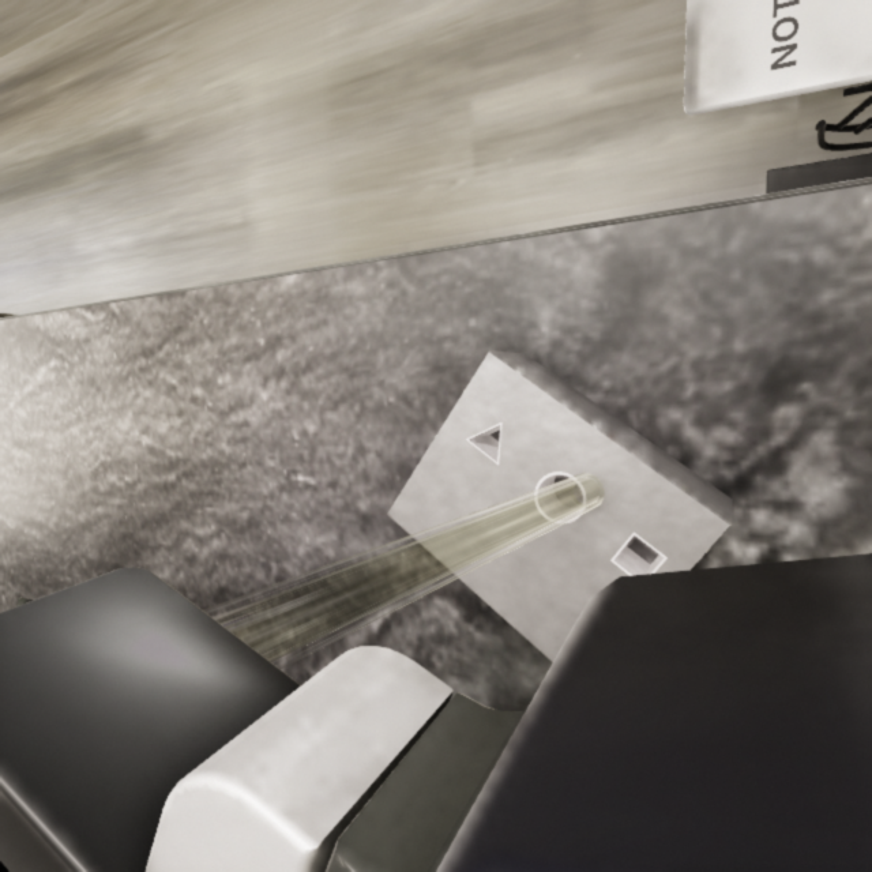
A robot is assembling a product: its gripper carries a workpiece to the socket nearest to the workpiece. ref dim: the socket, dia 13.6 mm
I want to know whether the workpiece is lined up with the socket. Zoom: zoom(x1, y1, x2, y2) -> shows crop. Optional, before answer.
zoom(510, 380, 700, 570)
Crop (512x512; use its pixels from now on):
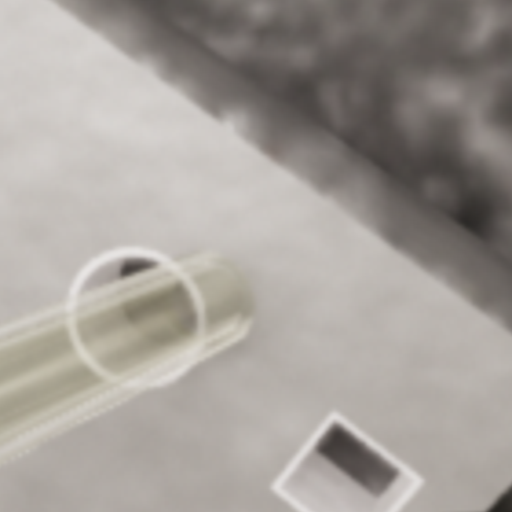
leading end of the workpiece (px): (207, 300)
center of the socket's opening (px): (134, 318)
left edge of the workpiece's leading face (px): (161, 294)
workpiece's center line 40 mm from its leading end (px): (36, 374)
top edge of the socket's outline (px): (136, 256)
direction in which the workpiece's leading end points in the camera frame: [0.58, -0.08, 0.81]
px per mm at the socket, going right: 9.1
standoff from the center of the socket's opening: 1 mm
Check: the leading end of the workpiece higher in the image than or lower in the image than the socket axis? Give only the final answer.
higher
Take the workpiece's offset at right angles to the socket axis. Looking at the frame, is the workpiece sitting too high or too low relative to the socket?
Too high
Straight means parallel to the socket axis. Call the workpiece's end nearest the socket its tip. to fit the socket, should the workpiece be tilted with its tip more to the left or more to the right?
left
